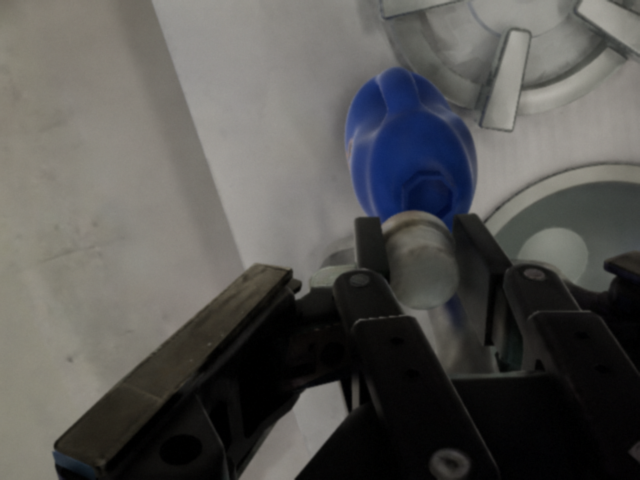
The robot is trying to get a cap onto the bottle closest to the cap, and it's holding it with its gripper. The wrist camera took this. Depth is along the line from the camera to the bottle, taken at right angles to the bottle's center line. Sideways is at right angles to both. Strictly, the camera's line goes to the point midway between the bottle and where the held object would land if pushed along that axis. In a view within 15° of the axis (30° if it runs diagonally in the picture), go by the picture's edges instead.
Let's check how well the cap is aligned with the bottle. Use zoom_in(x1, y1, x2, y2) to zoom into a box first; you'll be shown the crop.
zoom_in(290, 120, 490, 320)
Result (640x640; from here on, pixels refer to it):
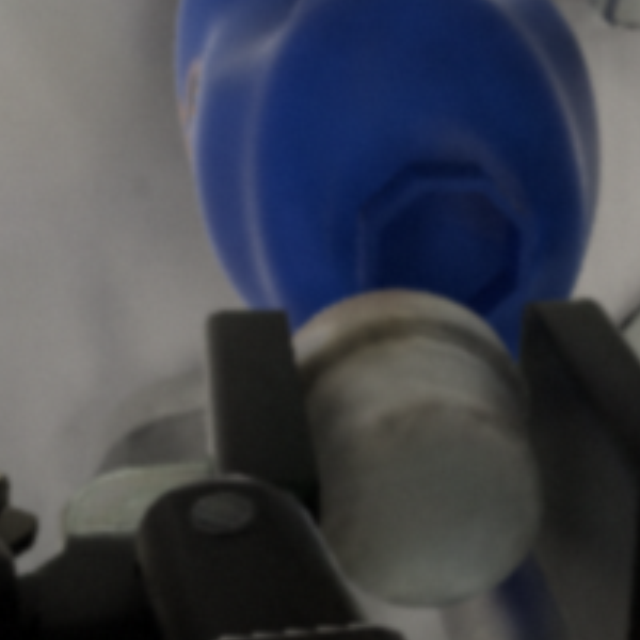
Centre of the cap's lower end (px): (389, 410)
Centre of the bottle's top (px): (448, 260)
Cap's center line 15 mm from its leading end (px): (414, 470)
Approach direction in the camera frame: [0.02, -0.35, 0.94]
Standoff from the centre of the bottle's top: 31.3 mm
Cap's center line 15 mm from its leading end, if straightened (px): (411, 472)
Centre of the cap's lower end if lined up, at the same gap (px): (500, 354)
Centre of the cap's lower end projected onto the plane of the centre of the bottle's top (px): (353, 310)
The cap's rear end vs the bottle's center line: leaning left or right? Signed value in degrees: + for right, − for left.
1
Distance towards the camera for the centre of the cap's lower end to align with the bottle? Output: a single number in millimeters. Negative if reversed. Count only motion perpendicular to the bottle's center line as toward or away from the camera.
0.7
